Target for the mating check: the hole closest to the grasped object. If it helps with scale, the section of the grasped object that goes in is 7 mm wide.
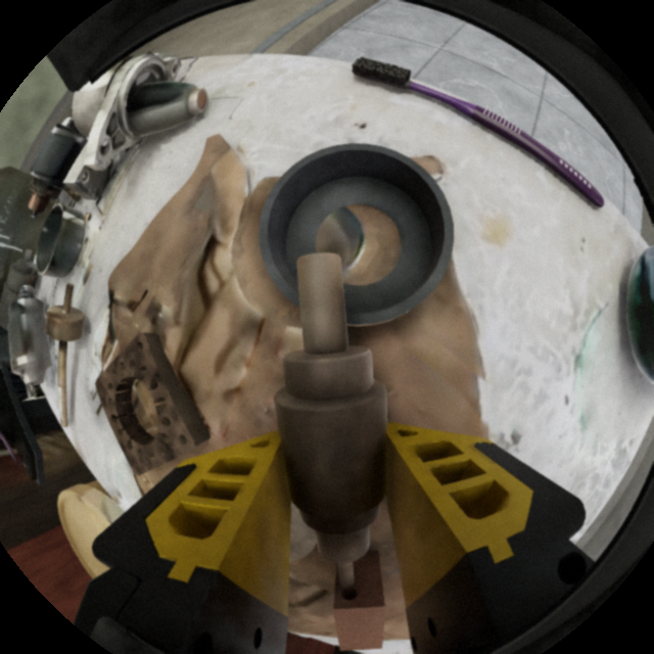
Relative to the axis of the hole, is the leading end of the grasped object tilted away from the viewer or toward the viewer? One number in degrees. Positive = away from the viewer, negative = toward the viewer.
5
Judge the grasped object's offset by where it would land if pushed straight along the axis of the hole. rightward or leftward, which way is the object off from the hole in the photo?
leftward
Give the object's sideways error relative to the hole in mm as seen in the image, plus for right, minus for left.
-1 mm
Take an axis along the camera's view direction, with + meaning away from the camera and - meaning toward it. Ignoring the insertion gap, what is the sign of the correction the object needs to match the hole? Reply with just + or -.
-
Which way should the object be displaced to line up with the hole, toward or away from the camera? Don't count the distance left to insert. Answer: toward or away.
toward
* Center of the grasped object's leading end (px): (346, 583)
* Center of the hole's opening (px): (349, 594)
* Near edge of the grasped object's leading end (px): (347, 588)
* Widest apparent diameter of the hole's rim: 16 px
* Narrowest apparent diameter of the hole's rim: 11 px
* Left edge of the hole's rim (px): (341, 594)
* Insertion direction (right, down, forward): [0.08, 1.00, -0.05]
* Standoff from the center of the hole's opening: 2 mm
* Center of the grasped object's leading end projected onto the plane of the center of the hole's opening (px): (347, 584)
